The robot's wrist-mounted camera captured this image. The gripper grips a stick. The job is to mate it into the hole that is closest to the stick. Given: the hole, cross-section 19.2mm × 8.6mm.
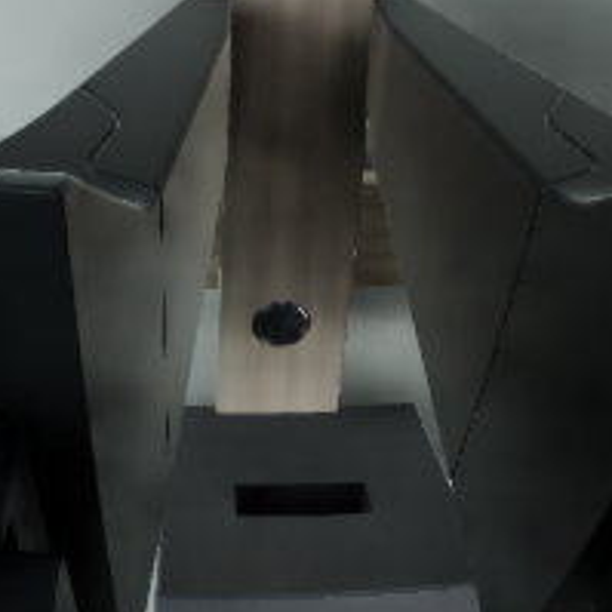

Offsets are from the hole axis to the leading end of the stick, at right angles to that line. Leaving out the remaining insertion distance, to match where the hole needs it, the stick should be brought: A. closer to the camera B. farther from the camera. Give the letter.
A
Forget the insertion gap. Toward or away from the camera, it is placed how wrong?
Too far away from the camera
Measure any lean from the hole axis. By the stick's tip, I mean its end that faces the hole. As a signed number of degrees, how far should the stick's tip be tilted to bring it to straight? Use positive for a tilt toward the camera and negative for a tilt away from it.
+13°
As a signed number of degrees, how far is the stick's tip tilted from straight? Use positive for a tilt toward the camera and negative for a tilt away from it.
-13°
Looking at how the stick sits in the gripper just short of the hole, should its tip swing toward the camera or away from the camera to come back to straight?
Its tip should swing 13° toward the camera.
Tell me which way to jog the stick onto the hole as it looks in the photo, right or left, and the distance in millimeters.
Right, 4.7 millimeters
